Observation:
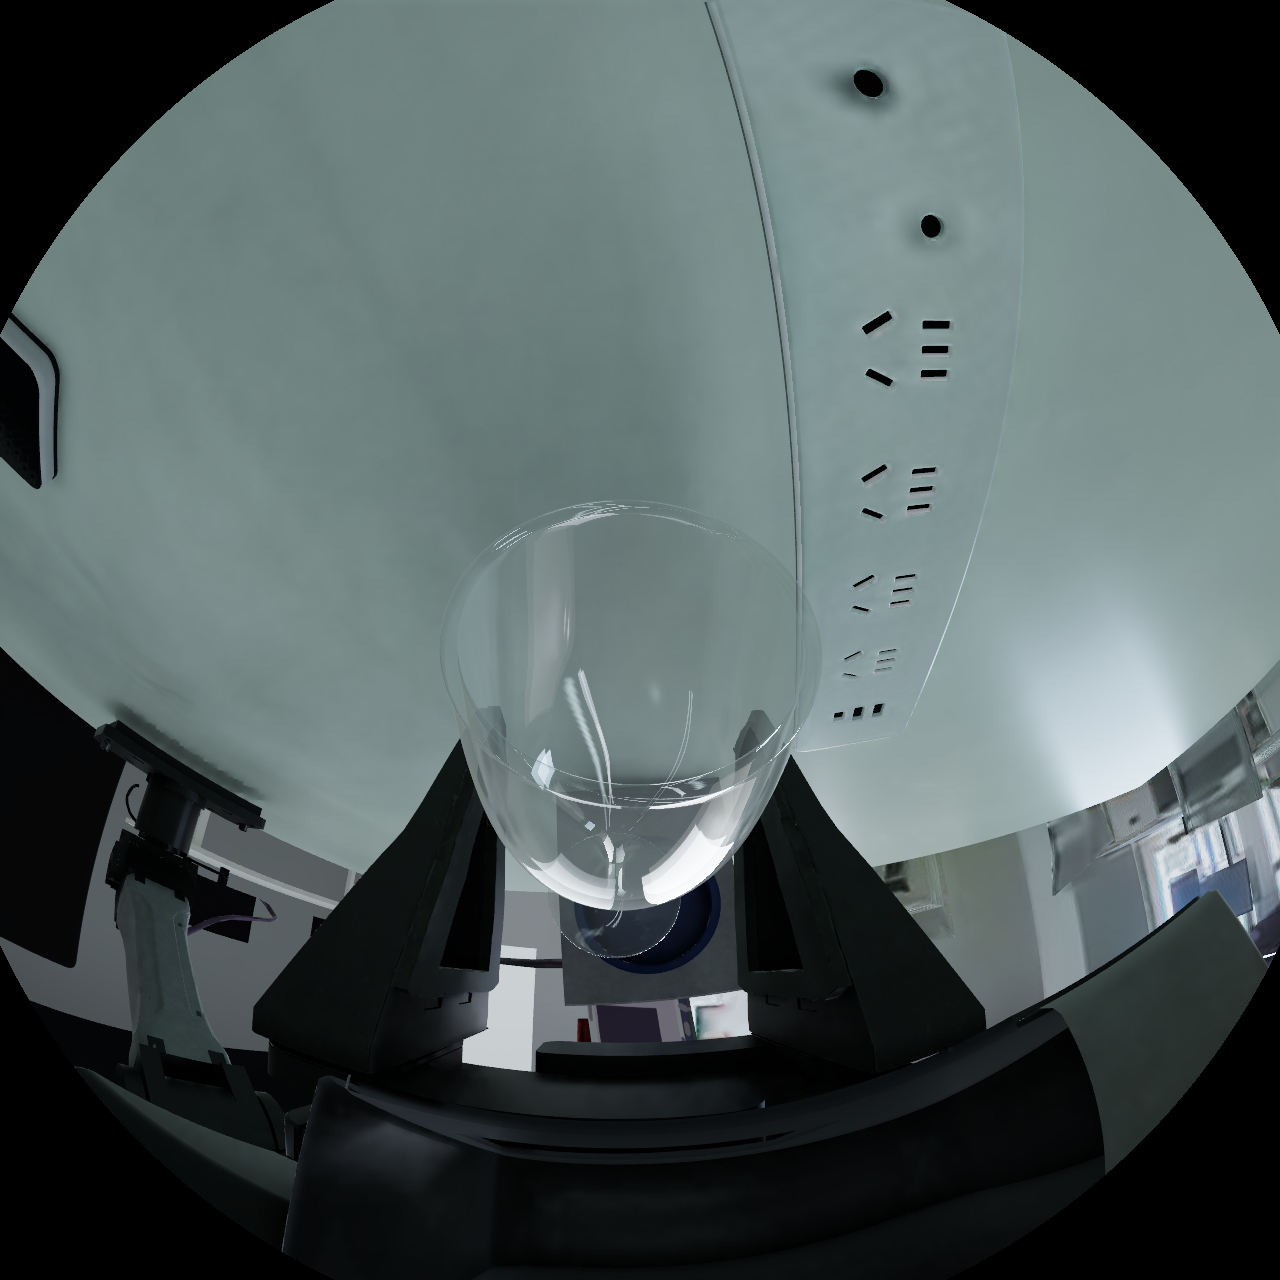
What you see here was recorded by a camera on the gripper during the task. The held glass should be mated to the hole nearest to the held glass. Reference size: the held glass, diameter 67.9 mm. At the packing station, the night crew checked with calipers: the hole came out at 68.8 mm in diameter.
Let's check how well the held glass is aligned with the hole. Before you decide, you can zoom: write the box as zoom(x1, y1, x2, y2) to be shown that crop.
zoom(270, 590, 750, 1070)
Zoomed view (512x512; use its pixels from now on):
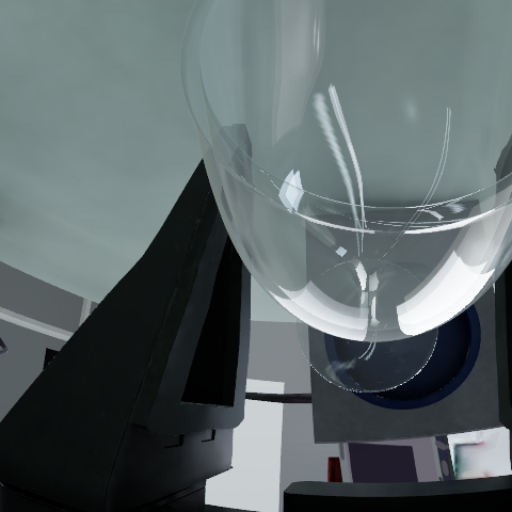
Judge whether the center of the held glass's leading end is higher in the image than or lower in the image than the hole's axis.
higher
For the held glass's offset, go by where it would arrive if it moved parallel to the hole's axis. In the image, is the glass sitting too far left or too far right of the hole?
Left
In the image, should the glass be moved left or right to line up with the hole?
Right
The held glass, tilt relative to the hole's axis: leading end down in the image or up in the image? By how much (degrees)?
down, 1°
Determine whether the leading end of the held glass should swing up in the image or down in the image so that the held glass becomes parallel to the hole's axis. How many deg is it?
up, 1°
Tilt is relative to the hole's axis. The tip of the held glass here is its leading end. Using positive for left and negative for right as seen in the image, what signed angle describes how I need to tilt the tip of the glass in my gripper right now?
-6°
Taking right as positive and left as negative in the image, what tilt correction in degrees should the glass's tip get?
6°
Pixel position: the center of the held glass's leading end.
(367, 325)
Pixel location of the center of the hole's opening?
(402, 334)
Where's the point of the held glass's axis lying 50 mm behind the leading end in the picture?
(369, 305)
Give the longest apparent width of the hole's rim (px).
138 px
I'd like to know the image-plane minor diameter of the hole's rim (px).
129 px
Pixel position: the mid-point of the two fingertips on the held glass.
(374, 147)
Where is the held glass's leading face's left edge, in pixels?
(297, 321)
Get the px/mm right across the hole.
2.0
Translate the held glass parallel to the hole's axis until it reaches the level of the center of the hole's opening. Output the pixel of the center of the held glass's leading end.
(369, 328)
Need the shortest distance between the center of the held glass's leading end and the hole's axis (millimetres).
16.6 mm
